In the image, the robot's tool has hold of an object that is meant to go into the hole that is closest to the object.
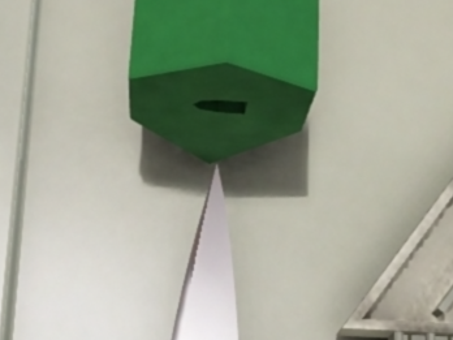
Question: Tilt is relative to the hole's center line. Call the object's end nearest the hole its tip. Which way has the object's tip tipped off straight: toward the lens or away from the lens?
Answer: Away from the lens, by 4.2°.
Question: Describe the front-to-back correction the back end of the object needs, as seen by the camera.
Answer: Leaning away from the camera
